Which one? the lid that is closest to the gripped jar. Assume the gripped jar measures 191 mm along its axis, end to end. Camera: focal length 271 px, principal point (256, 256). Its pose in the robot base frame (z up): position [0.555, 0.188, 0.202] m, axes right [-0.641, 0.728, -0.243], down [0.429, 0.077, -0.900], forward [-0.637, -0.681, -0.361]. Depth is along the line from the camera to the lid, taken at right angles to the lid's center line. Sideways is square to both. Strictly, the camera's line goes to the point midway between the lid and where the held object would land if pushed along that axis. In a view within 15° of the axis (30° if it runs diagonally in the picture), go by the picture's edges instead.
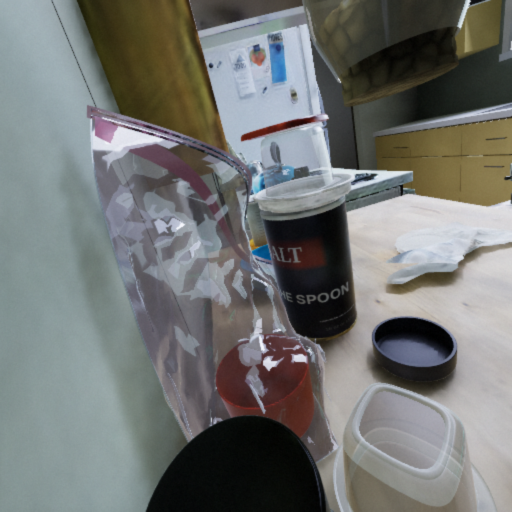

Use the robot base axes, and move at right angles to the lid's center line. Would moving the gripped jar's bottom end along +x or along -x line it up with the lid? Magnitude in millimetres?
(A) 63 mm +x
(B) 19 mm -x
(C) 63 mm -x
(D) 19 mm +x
B
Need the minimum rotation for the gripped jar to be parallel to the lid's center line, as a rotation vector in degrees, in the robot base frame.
[-5, 3, 0]
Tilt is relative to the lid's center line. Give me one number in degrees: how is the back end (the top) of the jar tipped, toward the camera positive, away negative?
-3.7°
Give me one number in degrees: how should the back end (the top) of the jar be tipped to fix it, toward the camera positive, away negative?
+3.7°
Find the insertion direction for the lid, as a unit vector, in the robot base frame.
[0.00, 0.00, -1.00]
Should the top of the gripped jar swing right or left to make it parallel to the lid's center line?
Right
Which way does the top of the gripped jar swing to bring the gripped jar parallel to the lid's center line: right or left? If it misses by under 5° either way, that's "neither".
neither
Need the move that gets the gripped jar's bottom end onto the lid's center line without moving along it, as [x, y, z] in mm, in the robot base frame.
[-18.5, -2.8, 0.0]
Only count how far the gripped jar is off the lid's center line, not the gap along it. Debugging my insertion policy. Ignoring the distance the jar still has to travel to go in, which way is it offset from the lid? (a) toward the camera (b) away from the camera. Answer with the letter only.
a
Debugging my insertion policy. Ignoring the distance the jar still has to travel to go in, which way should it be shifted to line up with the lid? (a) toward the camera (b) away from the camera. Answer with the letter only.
b
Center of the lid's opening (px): (411, 338)
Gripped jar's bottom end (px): (396, 88)
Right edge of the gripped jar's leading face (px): (458, 64)
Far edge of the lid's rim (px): (410, 317)
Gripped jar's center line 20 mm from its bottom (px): (391, 47)
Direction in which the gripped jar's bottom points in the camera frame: [0.27, 0.92, 0.28]
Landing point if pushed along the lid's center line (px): (409, 353)
